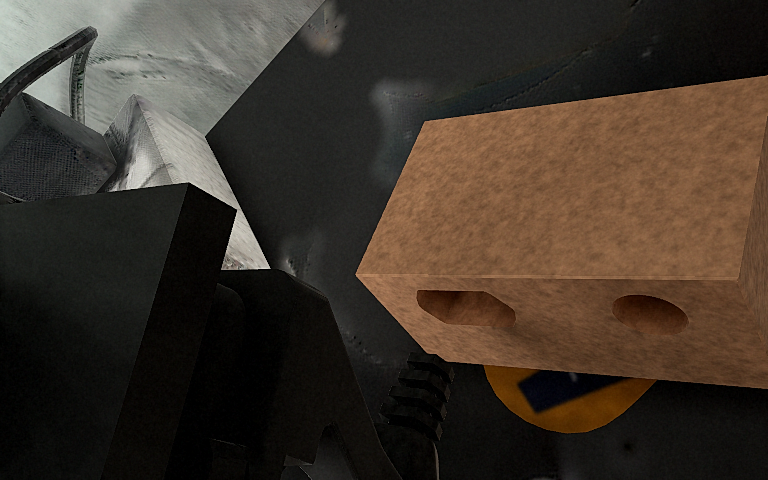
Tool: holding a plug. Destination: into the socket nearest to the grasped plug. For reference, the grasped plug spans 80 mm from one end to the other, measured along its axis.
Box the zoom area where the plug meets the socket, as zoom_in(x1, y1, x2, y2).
zoom_in(300, 180, 600, 480)
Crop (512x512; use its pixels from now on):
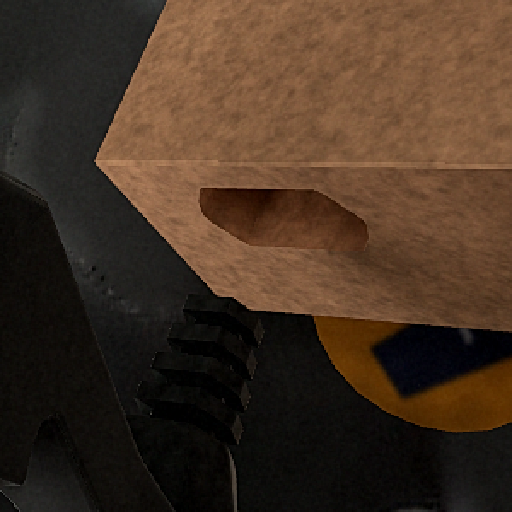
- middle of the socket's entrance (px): (281, 219)
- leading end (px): (226, 313)
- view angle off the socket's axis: 64°
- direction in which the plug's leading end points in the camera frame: [0.35, -0.80, 0.49]
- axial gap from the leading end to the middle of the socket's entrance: 15.8 mm
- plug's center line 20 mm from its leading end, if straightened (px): (173, 452)
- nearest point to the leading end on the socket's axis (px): (244, 320)
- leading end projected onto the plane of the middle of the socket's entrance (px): (263, 213)
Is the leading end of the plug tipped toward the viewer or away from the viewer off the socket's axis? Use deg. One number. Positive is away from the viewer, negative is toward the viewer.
1
